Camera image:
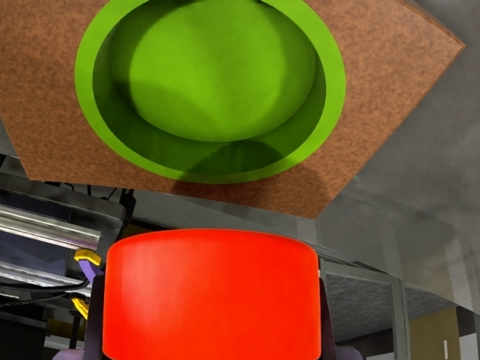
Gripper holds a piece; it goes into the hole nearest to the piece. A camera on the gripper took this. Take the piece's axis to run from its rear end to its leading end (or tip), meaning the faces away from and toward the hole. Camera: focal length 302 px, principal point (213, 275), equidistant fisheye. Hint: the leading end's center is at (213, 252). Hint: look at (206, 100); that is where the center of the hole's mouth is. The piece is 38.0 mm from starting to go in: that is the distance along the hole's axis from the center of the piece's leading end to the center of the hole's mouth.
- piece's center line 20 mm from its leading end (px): (212, 310)
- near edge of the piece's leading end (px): (223, 226)
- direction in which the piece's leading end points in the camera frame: [0.02, -1.00, 0.10]
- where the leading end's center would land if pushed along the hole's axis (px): (219, 167)
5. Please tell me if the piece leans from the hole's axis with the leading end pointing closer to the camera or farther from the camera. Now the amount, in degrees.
15 degrees closer
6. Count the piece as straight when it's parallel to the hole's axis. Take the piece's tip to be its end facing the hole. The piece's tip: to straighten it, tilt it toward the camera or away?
Away, by 15°.
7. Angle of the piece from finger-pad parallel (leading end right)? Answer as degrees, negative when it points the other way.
+1
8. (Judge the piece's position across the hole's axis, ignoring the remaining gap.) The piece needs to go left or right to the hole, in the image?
Left
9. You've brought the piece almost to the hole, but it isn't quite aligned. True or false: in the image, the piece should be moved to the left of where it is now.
True
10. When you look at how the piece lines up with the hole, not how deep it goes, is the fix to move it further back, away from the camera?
No
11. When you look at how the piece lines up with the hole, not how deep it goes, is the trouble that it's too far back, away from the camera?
Yes
